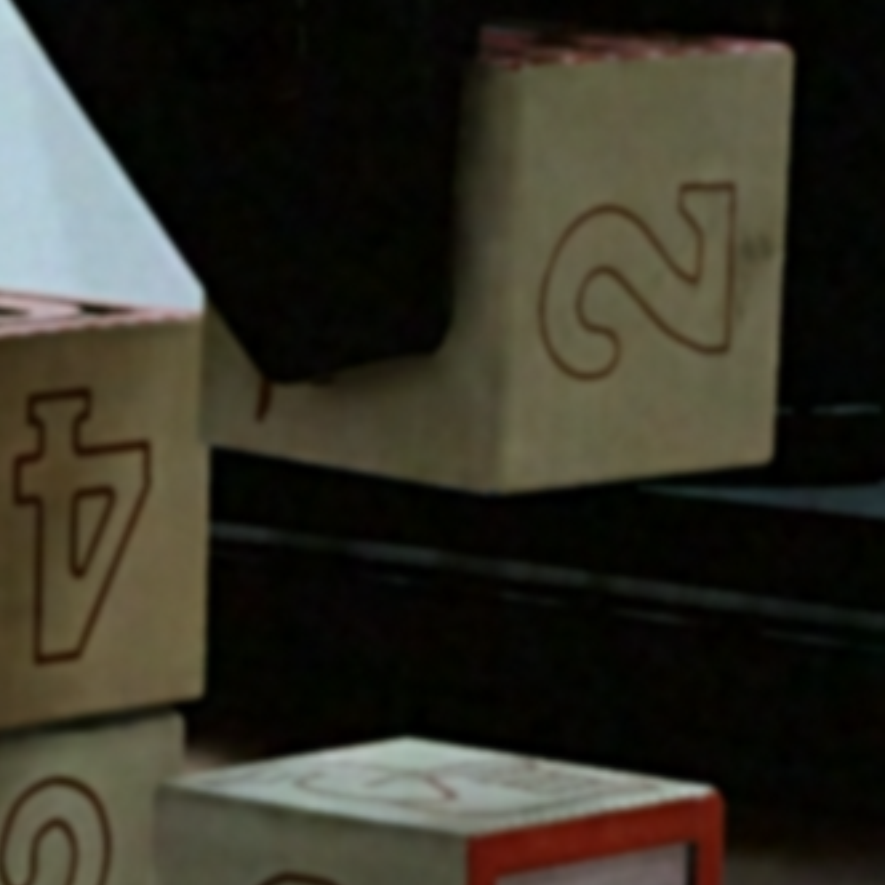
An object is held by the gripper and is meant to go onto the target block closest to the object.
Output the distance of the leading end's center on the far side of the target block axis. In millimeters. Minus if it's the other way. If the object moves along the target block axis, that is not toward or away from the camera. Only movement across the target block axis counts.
-1.8

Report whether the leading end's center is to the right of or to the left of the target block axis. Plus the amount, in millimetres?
2.6 mm right

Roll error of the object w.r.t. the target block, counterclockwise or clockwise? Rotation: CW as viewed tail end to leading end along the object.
clockwise

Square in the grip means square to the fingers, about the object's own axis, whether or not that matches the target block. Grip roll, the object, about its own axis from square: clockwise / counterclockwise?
clockwise

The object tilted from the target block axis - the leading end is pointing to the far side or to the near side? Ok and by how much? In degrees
1° to the far side
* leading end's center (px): [483, 454]
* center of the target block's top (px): [438, 782]
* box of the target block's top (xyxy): [146, 734, 730, 833]
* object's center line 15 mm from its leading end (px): [493, 245]
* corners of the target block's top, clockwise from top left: [146, 778], [409, 734], [730, 786], [469, 833]
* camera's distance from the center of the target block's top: 59.5 cm
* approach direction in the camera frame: [-0.02, 0.99, 0.17]
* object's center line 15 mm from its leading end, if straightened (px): [489, 245]
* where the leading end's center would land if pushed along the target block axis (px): [474, 787]
